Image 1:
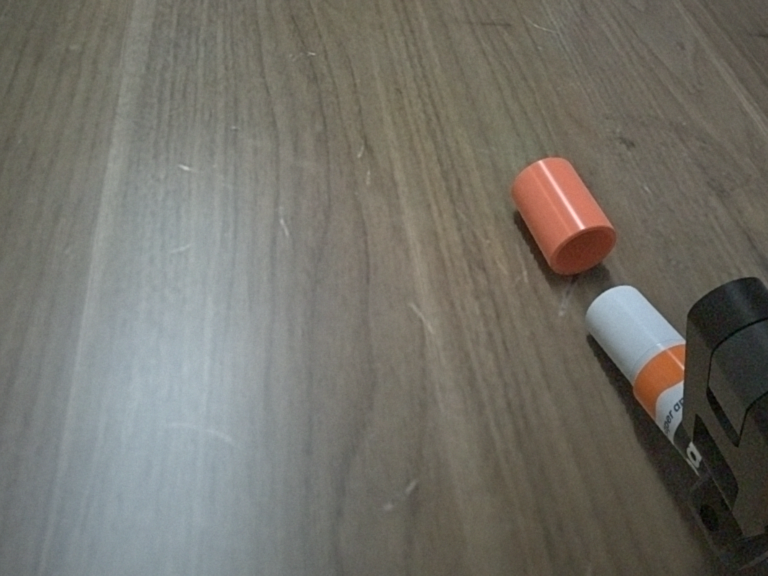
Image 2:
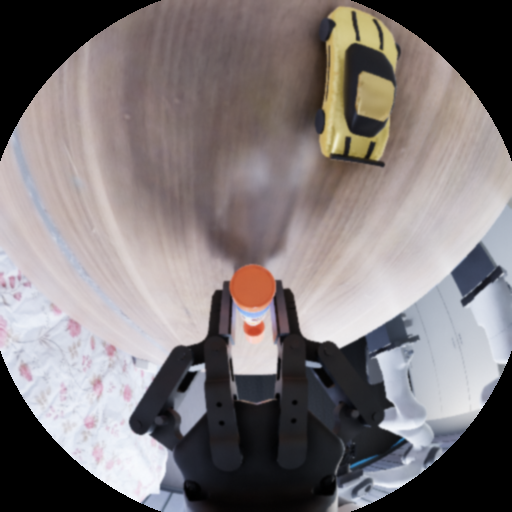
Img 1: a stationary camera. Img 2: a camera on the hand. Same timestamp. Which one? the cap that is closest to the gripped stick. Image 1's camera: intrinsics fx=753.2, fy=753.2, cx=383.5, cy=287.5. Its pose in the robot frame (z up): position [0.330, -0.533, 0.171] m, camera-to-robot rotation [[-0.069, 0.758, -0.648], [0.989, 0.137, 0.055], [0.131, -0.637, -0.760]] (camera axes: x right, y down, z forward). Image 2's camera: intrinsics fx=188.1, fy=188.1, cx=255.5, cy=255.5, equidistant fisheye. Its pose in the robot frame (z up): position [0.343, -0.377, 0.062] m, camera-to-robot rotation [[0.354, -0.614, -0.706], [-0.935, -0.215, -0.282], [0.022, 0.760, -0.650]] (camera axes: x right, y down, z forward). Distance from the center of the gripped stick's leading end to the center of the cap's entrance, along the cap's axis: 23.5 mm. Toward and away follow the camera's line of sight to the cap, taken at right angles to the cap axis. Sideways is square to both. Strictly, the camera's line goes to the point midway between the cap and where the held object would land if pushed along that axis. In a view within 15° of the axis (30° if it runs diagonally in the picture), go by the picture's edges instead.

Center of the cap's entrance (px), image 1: (583, 251)
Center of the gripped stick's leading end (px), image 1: (612, 310)
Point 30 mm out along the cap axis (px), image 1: (625, 318)
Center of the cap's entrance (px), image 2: (253, 326)
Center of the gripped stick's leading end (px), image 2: (253, 316)
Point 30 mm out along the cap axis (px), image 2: (253, 317)
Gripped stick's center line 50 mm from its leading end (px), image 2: (253, 307)
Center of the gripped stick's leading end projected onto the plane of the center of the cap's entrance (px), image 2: (253, 323)
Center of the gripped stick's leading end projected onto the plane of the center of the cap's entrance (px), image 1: (580, 258)
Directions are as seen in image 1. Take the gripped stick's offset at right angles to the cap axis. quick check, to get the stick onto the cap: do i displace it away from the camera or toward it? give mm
toward the camera, 3.3 mm
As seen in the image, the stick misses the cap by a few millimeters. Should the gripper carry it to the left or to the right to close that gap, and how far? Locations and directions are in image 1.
To the right, 2.2 mm
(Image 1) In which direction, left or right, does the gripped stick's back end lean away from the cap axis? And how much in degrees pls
Right, 8°
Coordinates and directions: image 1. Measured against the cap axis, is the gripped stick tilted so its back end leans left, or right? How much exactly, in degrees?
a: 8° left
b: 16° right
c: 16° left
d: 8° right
d
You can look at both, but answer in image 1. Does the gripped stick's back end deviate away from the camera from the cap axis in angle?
No
